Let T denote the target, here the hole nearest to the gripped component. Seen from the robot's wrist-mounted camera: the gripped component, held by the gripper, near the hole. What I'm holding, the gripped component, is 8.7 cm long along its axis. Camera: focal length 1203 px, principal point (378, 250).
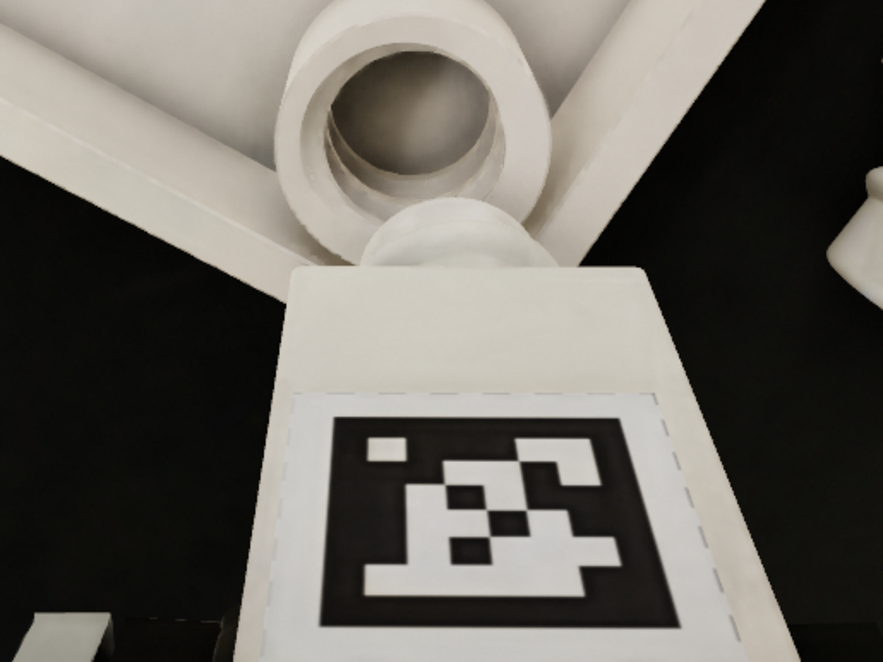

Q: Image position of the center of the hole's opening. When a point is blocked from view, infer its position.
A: (405, 143)

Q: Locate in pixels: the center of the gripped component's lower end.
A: (449, 275)

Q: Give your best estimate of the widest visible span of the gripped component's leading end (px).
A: 184

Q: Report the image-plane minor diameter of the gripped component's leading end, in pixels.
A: 160

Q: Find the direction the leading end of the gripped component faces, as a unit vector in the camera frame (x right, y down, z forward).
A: [0.01, -0.46, 0.89]

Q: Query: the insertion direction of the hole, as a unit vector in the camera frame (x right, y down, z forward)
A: [0.00, -0.39, 0.92]

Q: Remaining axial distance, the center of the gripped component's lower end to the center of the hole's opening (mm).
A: 13 mm

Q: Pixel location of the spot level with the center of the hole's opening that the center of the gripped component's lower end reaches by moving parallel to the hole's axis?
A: (443, 230)

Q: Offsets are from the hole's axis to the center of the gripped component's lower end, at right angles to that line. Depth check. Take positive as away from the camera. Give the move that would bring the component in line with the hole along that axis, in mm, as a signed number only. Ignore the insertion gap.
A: -11

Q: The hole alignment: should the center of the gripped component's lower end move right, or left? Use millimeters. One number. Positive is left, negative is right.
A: +3

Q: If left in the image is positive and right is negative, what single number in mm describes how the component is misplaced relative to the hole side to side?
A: -3 mm

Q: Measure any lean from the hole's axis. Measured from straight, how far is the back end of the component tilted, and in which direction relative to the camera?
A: 4.4°, away from the camera

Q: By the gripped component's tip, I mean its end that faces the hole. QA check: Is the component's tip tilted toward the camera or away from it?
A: The tip is tilted 4.4° toward the camera.

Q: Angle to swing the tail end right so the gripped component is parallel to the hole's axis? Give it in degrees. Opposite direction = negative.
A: +0.9
